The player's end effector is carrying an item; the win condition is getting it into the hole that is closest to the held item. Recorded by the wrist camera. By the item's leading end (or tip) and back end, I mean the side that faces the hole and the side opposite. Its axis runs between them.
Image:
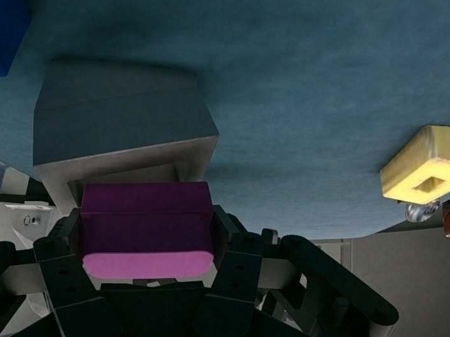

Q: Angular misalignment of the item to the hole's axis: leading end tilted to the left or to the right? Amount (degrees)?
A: Right, 9.5°
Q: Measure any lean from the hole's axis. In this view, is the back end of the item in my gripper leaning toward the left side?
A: Yes
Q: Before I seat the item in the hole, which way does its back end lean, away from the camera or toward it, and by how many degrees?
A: Toward the camera, by 15.3 degrees.
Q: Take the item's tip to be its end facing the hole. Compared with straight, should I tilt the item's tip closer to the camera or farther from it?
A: Closer to the camera.
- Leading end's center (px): (146, 201)
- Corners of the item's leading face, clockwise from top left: (84, 183), (208, 180), (199, 216), (92, 218)
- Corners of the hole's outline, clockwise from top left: (66, 181), (190, 160), (181, 189), (77, 207)
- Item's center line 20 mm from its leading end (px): (147, 233)
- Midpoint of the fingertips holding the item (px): (146, 225)
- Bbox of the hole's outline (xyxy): [66, 160, 190, 207]
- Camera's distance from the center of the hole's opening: 15.6 cm
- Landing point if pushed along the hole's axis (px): (142, 185)
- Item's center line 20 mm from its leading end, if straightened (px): (154, 236)
